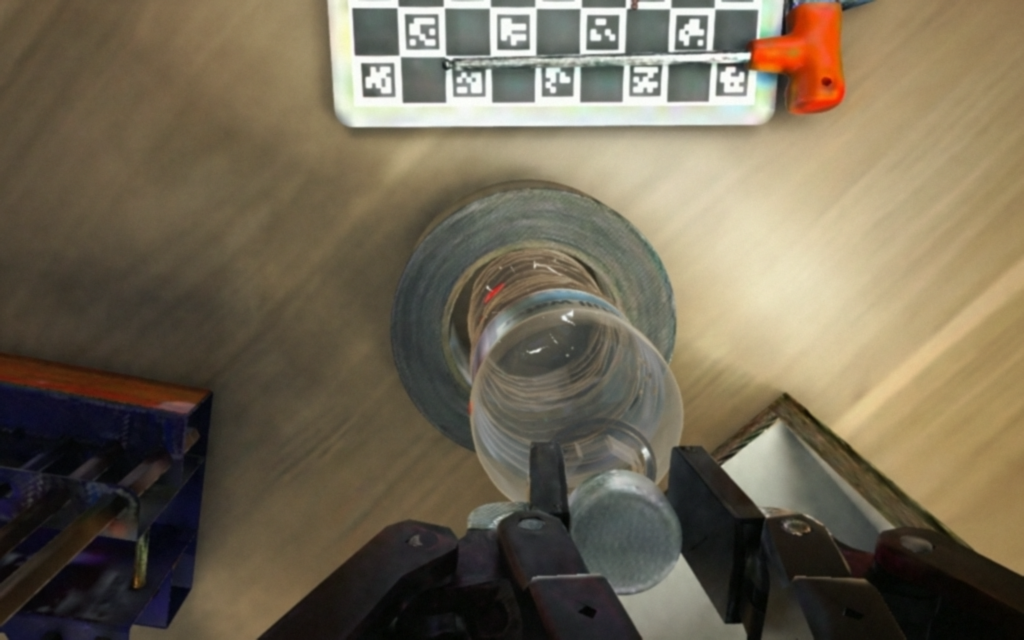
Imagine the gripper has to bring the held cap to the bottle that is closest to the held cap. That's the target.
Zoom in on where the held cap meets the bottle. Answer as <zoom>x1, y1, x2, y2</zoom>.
<zoom>480, 390, 720, 630</zoom>
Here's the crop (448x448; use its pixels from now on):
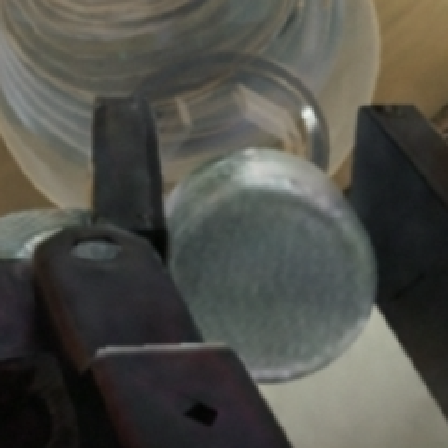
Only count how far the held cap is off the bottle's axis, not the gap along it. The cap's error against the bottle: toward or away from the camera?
Away
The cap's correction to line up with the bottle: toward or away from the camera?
Toward
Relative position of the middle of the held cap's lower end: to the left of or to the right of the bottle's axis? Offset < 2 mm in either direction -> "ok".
ok
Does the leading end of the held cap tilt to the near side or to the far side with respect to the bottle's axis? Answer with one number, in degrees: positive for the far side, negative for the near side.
2.0
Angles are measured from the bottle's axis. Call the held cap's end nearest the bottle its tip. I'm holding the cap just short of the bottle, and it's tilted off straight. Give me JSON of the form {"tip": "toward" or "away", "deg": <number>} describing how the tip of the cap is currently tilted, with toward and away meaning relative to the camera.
{"tip": "away", "deg": 2.0}
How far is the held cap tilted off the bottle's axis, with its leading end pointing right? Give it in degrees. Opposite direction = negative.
-0.8
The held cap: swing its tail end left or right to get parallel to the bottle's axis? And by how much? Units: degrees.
Left, 0.8°
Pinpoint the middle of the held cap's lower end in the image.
[254, 246]
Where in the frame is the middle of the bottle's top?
[229, 185]
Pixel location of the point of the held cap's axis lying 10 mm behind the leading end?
[271, 289]
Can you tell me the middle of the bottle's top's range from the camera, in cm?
17.4 cm
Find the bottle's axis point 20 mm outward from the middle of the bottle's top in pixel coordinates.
[260, 272]
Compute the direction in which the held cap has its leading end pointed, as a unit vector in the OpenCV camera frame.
[-0.05, -0.22, 0.97]
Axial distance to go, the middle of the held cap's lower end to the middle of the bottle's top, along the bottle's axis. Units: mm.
5.1 mm
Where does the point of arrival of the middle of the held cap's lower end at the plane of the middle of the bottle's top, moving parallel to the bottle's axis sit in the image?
[247, 225]
